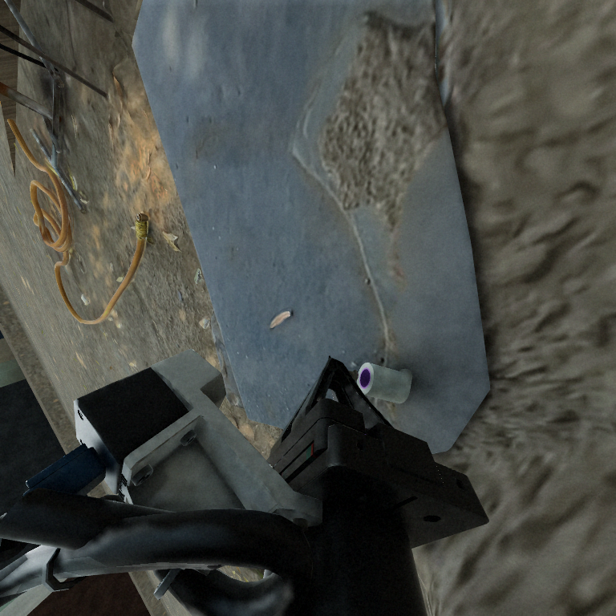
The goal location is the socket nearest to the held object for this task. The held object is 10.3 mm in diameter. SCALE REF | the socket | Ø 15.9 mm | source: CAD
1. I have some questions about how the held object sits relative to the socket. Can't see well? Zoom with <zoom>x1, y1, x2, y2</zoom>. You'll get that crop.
<zoom>310, 330, 410, 430</zoom>
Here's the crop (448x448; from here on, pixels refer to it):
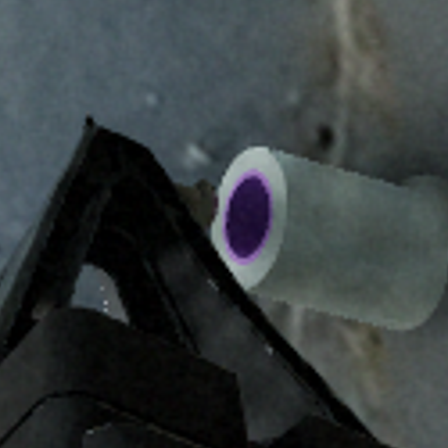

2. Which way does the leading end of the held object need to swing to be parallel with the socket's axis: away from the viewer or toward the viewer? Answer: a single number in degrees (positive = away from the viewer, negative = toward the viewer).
0

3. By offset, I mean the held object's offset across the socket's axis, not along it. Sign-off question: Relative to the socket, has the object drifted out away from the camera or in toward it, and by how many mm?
In toward the camera, 3.3 mm

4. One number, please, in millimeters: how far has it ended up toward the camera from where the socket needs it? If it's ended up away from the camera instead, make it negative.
+3.3 mm
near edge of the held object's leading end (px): (221, 211)
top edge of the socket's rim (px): (254, 176)
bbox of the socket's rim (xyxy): [226, 176, 269, 257]
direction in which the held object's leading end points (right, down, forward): [0.94, 0.29, 0.20]
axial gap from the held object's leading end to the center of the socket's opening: 10.2 mm
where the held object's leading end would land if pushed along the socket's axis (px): (255, 220)
